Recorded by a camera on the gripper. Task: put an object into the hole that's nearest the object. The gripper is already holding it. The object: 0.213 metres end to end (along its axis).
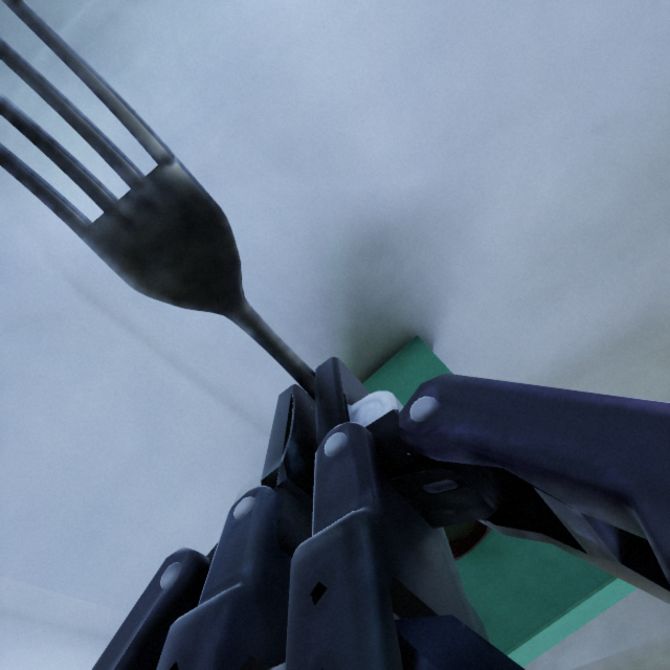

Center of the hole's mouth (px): (463, 541)
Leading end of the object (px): (467, 534)
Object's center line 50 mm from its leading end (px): (403, 471)
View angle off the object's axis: 33°
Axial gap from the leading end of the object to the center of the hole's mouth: 0.8 mm
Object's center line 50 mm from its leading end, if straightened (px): (399, 489)
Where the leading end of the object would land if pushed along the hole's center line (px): (468, 535)
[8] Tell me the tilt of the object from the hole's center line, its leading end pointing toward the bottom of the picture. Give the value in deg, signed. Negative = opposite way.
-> 7
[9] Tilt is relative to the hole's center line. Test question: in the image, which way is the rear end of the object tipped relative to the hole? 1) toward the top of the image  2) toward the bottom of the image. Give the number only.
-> 1
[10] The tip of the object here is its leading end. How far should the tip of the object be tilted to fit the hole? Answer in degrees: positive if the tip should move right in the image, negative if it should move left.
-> +2°
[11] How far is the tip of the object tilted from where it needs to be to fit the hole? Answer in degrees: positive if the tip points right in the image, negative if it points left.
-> -2°
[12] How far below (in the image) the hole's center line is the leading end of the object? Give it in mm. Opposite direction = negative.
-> -2.0
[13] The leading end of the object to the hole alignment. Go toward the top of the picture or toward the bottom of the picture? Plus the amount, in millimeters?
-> Down, 2.0 mm
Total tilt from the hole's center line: 7°
